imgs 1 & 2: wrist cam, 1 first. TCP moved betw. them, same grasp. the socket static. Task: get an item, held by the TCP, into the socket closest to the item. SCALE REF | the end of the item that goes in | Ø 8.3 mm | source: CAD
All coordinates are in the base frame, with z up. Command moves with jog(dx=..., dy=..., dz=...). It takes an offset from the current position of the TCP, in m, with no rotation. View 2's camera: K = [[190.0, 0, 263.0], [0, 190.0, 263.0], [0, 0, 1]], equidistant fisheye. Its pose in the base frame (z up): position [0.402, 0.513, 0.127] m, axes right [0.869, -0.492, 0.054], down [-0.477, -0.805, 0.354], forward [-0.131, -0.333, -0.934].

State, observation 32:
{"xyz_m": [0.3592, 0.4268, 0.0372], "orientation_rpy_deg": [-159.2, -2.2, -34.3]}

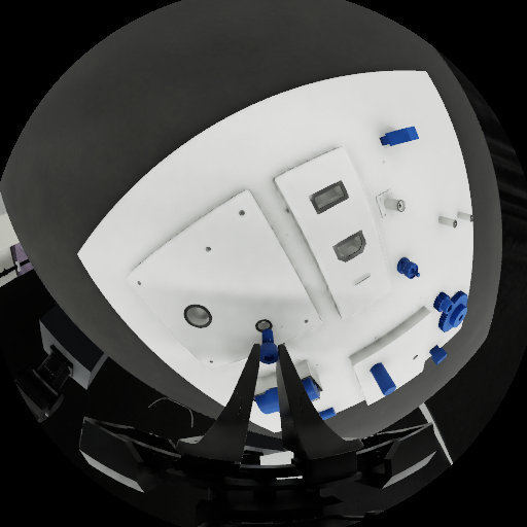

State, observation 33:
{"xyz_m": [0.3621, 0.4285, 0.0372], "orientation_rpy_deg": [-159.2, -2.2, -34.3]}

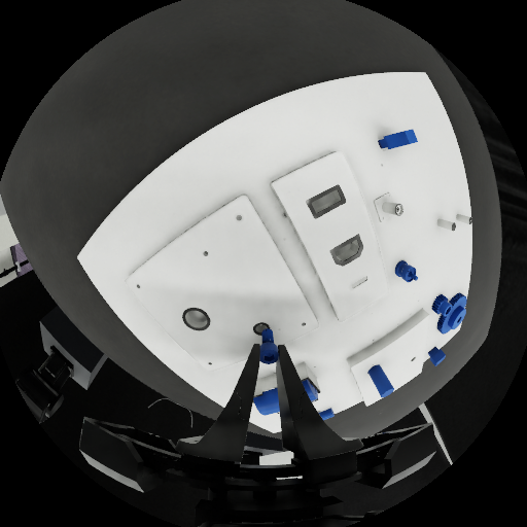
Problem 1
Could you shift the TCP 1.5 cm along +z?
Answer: jog(dx=0.0000, dy=0.0000, dz=0.0150)
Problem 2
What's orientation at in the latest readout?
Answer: [-159.2, -2.2, -34.3]
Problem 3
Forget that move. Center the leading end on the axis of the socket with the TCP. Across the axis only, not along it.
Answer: jog(dx=-0.0023, dy=0.0047, dz=0.0000)
